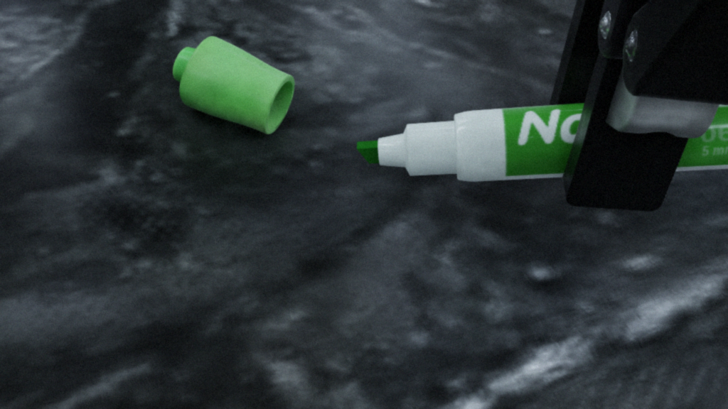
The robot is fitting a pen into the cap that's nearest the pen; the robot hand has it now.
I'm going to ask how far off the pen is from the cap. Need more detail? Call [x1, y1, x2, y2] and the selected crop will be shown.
[120, 0, 480, 360]
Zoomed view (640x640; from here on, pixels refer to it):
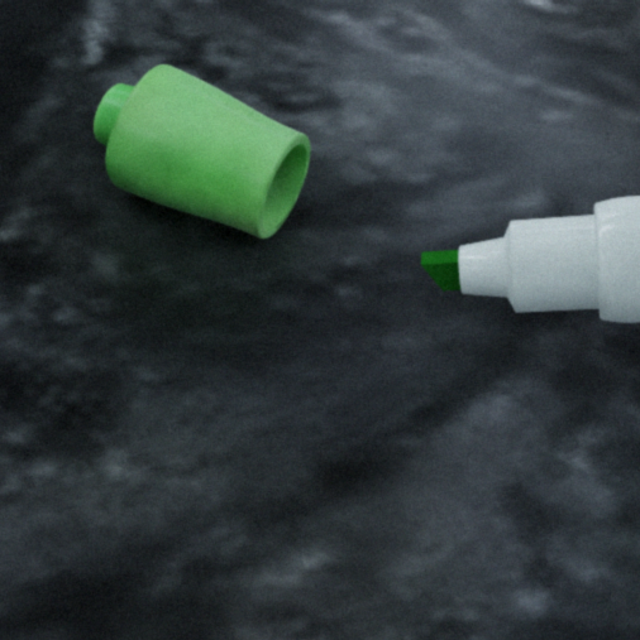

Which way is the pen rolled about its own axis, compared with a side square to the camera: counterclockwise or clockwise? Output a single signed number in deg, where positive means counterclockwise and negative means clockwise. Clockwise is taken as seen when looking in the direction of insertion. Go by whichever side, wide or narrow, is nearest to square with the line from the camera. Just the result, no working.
35

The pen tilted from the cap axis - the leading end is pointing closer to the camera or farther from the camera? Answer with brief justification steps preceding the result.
If it were straight, the pen would be seen about 79° from end-on
It's seen about 84° from end-on
Its back end leans 84 - 79 = 5° farther from the camera, so its leading end points closer to the camera
Answer: Closer

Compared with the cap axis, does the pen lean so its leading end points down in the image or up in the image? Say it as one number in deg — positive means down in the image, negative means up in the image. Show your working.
Leading end at (422, 266)
20 mm back along its center line: (573, 257)
If it were straight, that would be at (560, 326)
The difference has a component of 68.3 px up in the image
At about 7.64 px/mm, that's 68.3 / 7.64 = 8.9 mm
Its back end leans asin(8.9 / 20) = 26° that way, so its leading end points down in the image
Answer: 26

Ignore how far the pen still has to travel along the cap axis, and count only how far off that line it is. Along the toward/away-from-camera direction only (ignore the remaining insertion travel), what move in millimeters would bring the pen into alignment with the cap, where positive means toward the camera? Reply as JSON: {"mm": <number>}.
{"mm": -4.8}

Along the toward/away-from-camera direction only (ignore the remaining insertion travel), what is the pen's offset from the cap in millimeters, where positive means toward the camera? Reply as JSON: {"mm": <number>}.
{"mm": 4.8}

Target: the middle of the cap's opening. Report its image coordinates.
(285, 187)

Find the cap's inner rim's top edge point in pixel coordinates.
(303, 144)

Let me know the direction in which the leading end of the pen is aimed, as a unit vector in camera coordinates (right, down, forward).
[-0.99, 0.05, 0.10]

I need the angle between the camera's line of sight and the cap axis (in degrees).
73 deg

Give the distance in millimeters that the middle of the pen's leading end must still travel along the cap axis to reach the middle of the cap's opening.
23.2 mm

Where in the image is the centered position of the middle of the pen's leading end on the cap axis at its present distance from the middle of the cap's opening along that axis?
(436, 252)
